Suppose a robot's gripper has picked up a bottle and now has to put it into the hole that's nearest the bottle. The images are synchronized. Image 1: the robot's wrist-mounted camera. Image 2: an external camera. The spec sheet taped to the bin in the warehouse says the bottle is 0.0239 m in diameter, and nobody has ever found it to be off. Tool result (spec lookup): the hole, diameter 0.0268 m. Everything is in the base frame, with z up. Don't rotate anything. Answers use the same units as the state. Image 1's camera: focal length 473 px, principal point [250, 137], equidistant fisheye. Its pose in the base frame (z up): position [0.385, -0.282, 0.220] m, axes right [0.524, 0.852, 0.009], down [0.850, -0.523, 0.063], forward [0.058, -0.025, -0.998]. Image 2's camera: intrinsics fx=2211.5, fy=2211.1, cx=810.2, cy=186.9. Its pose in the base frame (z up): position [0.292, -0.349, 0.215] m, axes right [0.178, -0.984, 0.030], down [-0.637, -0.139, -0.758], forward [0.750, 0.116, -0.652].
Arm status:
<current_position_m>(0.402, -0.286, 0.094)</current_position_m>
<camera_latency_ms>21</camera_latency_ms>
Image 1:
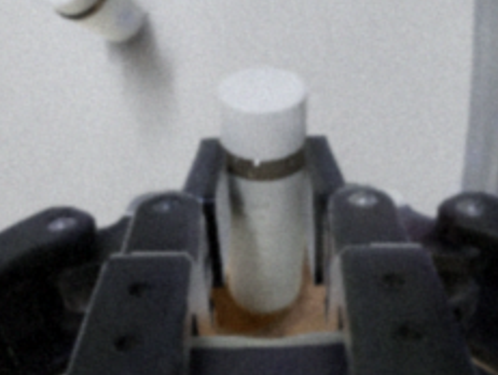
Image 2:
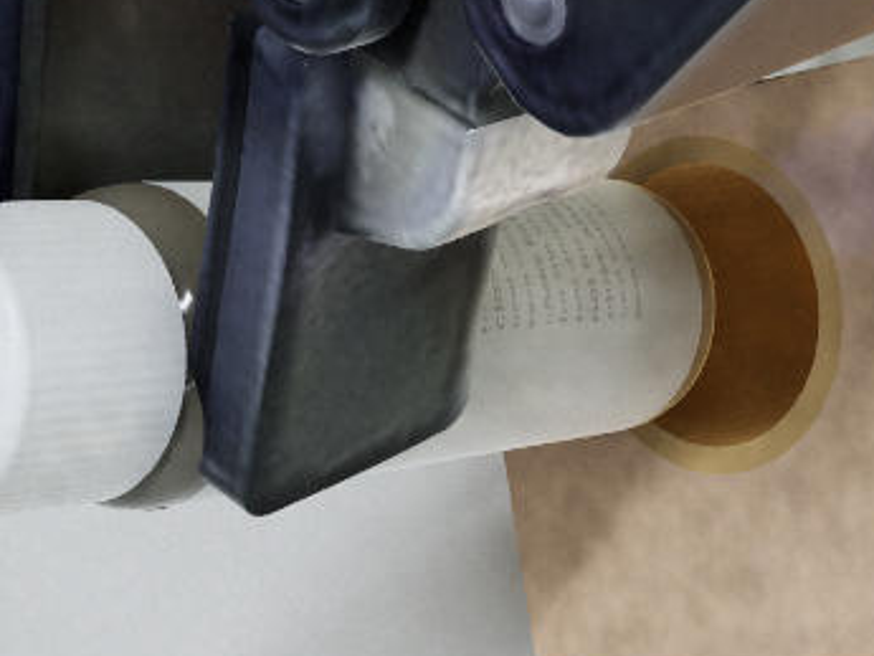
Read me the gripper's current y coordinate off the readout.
-0.286 m
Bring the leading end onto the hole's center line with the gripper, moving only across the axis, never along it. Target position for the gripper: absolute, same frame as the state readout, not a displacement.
(0.399, -0.293, 0.097)
